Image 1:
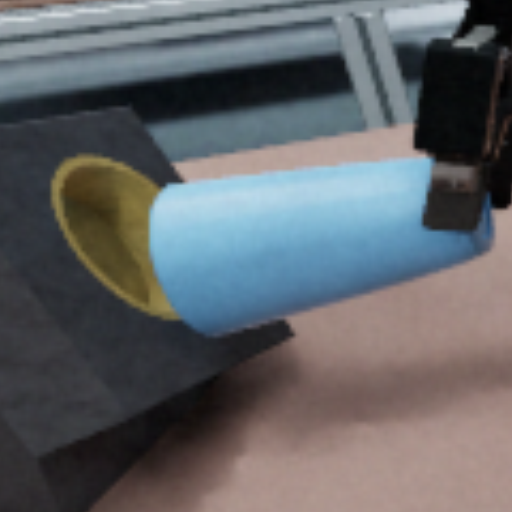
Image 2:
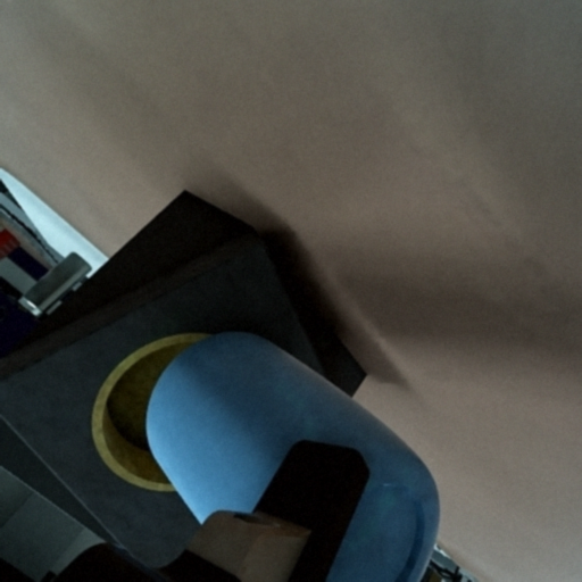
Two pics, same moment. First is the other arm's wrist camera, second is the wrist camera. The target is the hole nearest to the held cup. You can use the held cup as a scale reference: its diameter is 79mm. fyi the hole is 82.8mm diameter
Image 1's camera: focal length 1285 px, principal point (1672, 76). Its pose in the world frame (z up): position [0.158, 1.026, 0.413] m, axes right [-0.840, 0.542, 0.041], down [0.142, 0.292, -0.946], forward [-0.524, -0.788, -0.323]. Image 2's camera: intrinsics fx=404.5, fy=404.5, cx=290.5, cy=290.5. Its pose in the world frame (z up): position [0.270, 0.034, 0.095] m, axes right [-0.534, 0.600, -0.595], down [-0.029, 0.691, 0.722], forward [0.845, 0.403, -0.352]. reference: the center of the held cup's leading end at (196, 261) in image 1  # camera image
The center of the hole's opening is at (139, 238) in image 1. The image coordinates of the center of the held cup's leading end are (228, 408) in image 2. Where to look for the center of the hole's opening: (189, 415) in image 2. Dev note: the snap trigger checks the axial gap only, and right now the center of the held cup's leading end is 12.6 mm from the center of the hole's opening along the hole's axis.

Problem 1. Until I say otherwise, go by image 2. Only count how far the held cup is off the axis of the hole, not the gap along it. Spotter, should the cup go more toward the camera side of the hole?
No
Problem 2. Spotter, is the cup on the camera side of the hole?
Yes
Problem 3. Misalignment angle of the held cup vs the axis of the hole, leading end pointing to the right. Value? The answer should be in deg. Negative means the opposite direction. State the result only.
-12
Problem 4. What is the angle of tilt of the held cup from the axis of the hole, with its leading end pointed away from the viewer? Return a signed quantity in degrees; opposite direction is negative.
7
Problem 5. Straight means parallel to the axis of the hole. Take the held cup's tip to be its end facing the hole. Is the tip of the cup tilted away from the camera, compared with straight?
Yes
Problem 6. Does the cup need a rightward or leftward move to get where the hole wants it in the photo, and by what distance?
Leftward, 19 mm
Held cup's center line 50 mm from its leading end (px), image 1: (330, 234)
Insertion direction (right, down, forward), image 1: [-0.82, 0.42, -0.38]
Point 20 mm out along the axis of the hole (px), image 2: (193, 438)
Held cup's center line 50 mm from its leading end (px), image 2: (274, 452)
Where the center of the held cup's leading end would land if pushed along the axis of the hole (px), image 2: (223, 396)
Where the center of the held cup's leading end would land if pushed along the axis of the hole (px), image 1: (164, 273)
